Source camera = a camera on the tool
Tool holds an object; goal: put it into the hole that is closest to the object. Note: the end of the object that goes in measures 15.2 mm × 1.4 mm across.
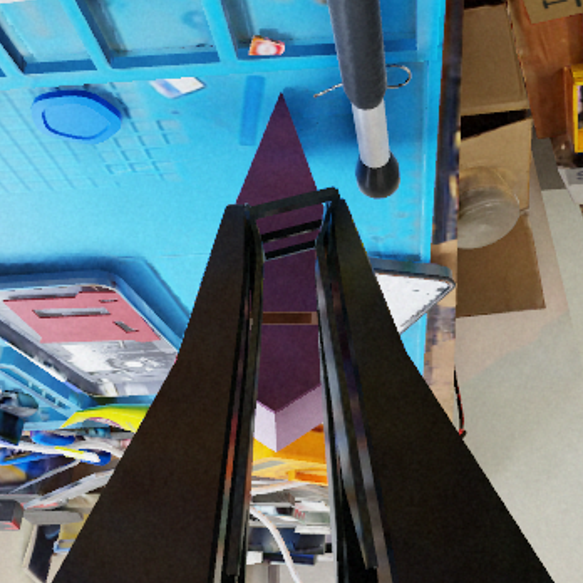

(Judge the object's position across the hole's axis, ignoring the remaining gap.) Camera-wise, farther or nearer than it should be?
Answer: Farther
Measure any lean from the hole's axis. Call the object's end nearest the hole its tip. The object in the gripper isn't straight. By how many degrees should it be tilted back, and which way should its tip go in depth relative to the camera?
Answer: 9°, tip toward the camera
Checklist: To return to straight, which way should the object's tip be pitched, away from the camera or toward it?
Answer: The tip should be pitched 9° toward the camera.
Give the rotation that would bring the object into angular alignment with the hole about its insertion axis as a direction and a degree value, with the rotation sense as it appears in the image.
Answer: clockwise 15 deg
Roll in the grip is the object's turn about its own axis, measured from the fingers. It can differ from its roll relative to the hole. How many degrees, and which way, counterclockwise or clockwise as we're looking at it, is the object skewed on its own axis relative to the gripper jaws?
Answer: 14 degrees counterclockwise
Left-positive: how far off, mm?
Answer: -3.6 mm
